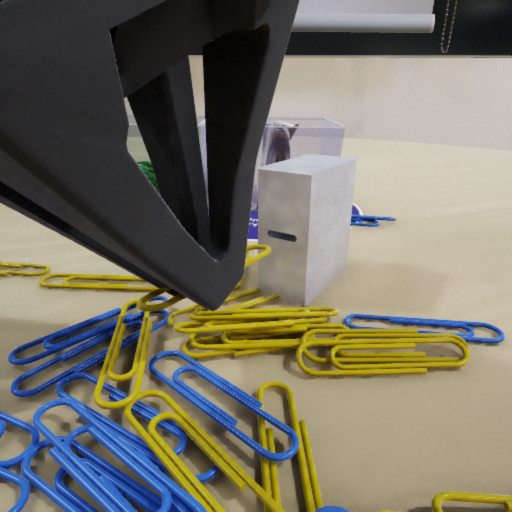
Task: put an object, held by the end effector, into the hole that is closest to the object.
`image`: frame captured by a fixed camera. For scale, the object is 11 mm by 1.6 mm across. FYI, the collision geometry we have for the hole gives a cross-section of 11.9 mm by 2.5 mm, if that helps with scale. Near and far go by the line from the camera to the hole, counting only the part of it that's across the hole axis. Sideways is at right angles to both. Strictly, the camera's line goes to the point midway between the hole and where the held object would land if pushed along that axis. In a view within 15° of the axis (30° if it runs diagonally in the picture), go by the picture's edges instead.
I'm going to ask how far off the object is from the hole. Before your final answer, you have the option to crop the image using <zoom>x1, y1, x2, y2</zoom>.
<zoom>220, 210, 320, 310</zoom>
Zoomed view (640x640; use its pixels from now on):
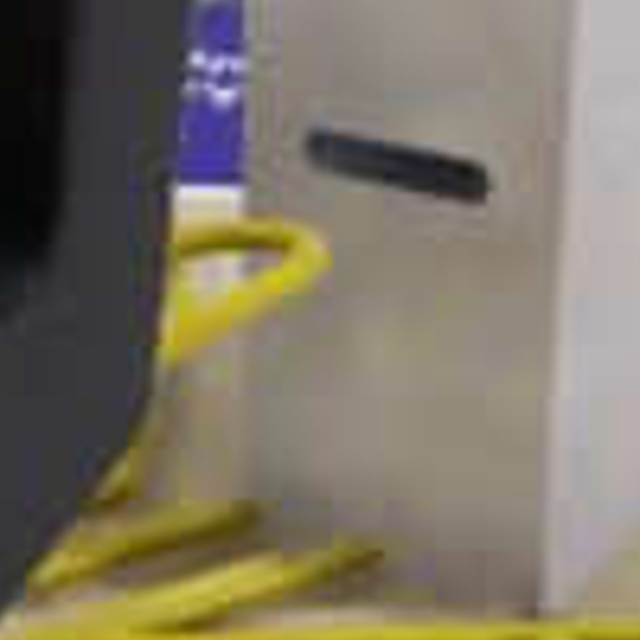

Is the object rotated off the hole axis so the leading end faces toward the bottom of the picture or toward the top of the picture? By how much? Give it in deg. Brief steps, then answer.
Leading end at (277, 232)
10 mm back along its center line: (164, 292)
If it were straight, that would be at (165, 294)
The difference has a component of 2.3 px toward the top of the picture
At about 20.93 px/mm, that's 2.3 / 20.93 = 0.1 mm
Its tail end leans asin(0.1 / 10) = 1° that way, so its leading end points toward the bottom of the picture
Answer: down, 1°

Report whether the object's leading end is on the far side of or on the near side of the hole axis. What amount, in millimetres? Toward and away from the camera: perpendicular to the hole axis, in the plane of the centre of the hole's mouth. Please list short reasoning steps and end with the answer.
Leading end at (277, 232), hole at (395, 166)
Gap along the axis ≈ 12.5 mm
Pushed straight in, it lands at (400, 164)
Its miss has a component of 5.1 px to the near side
Scale that way ≈ 15.1 px/mm
Offset = 5.1 / 15.1 = 0.3 mm
Answer: near side, 0.3 mm

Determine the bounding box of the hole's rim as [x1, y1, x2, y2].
[303, 130, 491, 203]

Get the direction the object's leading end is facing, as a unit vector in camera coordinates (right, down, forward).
[0.55, -0.30, 0.78]
